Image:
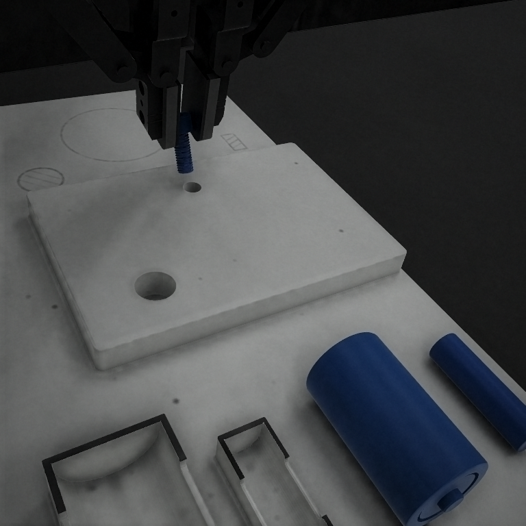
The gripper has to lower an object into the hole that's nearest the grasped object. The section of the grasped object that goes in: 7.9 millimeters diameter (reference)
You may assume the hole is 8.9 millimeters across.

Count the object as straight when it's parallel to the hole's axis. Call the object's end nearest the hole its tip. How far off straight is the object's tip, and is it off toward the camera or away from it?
16°, toward the camera
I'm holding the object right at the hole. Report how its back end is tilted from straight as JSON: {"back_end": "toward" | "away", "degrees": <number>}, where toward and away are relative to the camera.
{"back_end": "away", "degrees": 16}
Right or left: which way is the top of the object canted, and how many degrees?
Left, 10 degrees
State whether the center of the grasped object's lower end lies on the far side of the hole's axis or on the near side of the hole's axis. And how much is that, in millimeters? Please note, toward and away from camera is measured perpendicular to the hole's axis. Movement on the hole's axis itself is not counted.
far side, 2 mm
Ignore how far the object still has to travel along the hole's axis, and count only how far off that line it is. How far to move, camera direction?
2 mm toward the camera.
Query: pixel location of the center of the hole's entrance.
[192, 187]
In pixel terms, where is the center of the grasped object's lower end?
[185, 171]
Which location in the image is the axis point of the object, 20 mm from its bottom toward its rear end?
[179, 131]
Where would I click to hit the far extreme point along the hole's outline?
[192, 181]
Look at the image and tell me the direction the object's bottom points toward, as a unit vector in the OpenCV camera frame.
[0.08, 0.89, 0.45]
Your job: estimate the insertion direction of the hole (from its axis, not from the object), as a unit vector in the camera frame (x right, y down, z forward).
[-0.12, 0.74, 0.66]
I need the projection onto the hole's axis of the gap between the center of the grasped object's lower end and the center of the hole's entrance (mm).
8 mm
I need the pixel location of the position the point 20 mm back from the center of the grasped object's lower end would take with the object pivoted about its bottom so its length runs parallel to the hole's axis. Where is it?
[187, 135]
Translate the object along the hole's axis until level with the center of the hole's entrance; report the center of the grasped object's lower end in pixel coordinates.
[185, 184]
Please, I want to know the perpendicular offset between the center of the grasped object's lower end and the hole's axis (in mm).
4 mm
